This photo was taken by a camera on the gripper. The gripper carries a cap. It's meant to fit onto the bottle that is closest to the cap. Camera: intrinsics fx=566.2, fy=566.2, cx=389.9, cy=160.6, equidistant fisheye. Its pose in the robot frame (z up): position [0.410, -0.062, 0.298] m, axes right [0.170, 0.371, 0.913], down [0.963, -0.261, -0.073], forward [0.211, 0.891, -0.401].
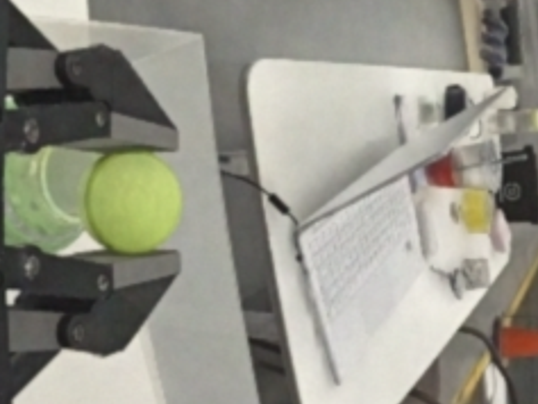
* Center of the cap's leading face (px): (124, 201)
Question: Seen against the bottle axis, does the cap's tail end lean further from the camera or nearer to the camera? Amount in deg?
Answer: Nearer, 23.5°
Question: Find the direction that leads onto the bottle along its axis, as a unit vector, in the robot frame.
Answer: [0.00, 0.00, -1.00]
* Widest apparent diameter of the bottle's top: 84 px
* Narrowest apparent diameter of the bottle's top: 65 px
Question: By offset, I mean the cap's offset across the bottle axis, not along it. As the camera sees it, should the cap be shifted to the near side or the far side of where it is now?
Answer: the near side
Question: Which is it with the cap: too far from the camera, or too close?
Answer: Too far from the camera, 3 mm.
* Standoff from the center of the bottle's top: 9 mm
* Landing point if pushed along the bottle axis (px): (107, 202)
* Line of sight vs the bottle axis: 36.7°
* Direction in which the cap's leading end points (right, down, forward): [-0.68, 0.07, 0.73]
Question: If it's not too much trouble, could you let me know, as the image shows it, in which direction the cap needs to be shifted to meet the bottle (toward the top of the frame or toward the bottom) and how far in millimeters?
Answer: Toward the top of the frame, 9 mm
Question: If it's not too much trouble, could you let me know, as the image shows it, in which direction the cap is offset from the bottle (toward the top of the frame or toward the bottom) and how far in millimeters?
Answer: Toward the bottom of the frame, 9 mm
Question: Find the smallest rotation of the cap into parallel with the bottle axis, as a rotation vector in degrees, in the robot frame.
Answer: [-23, 6, 0]
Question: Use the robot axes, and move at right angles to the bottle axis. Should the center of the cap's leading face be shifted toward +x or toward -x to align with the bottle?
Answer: -x
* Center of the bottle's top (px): (98, 174)
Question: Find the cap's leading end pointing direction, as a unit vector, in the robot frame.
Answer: [0.11, 0.38, -0.92]
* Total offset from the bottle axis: 9 mm
